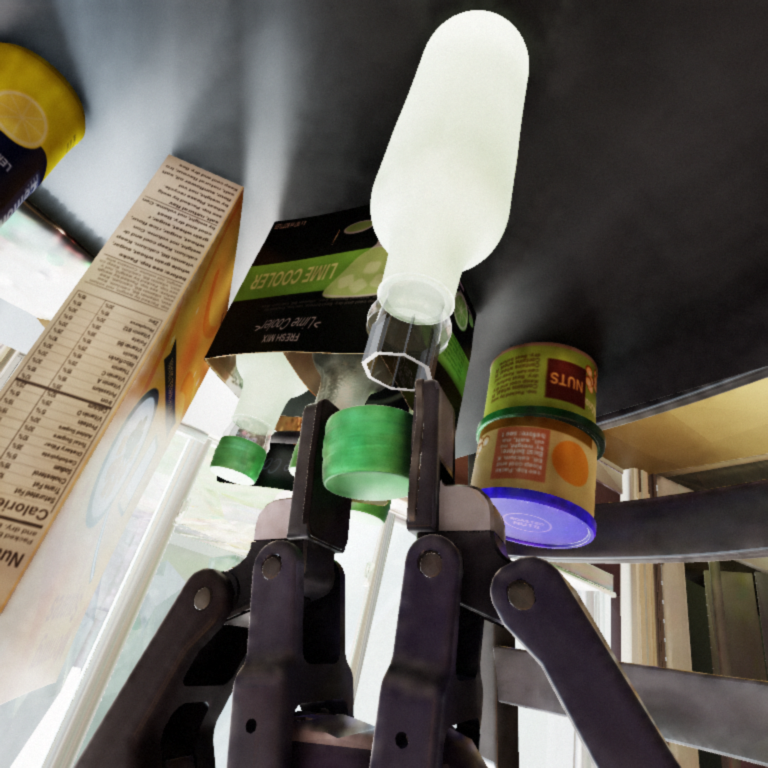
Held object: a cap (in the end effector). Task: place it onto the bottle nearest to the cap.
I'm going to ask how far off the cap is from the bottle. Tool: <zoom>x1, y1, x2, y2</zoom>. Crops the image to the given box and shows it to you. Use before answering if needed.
<zoom>270, 330, 460, 520</zoom>
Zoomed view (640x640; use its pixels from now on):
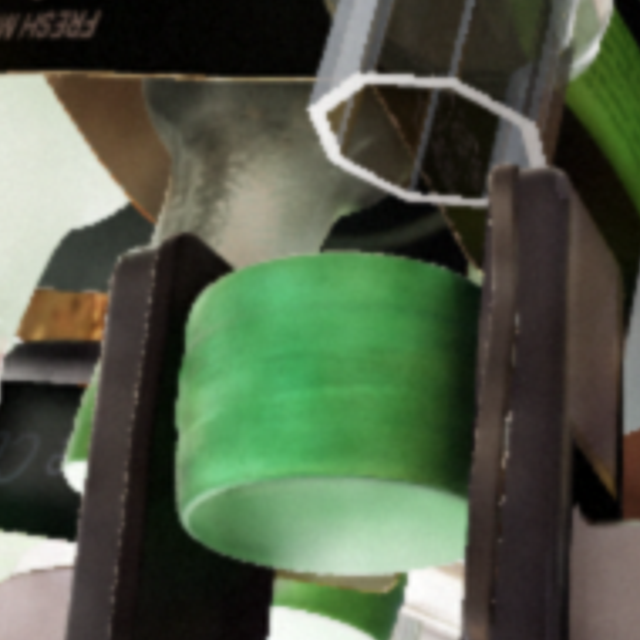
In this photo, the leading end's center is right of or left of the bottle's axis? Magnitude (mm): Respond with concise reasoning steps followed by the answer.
Leading end at [349, 318], bottle at [428, 143]
Gap along the axis ≈ 17.3 mm
Pushed straight on, it lands at [397, 139]
Its miss has a component of 30.6 px left
Scale that way ≈ 11.78 px/mm
Offset = 30.6 / 11.78 = 2.6 mm
Answer: 2.6 mm left
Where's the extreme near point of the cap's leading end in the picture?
[367, 243]
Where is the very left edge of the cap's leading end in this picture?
[188, 307]
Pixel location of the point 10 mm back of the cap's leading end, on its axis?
[346, 435]
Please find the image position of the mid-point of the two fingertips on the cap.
[364, 251]
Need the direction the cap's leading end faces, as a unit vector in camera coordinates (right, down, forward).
[0.02, -0.87, 0.50]
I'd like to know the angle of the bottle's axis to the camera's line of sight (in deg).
59
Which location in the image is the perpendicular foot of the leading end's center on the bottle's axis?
[382, 323]
